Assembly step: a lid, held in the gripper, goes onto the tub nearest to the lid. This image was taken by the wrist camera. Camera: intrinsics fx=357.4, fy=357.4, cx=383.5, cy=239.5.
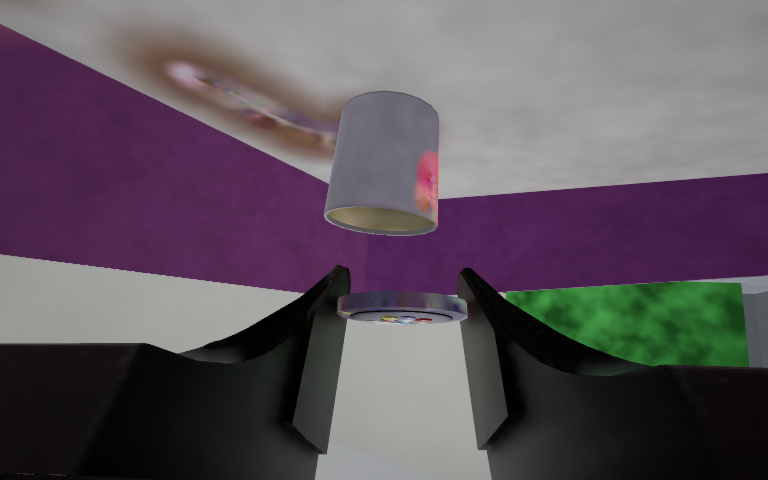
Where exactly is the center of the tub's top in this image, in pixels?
[380, 223]
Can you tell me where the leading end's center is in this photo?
[401, 303]
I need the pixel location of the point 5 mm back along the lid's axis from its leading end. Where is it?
[401, 317]
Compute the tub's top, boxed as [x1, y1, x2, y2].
[344, 213, 416, 231]
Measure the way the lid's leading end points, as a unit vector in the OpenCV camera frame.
[0.03, -0.94, 0.33]
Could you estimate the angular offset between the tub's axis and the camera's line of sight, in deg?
76°
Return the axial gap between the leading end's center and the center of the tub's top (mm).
30 mm
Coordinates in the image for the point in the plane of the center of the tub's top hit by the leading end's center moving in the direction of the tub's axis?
[407, 225]
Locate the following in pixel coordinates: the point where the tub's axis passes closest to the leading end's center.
[372, 300]
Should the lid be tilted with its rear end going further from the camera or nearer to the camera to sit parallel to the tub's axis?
Further
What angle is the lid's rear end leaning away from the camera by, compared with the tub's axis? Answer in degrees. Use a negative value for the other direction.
-8
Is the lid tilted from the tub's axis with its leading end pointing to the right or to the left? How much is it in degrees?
Left, 4°
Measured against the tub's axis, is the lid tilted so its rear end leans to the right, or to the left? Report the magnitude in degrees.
Right, 4°
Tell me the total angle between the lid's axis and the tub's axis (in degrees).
9°
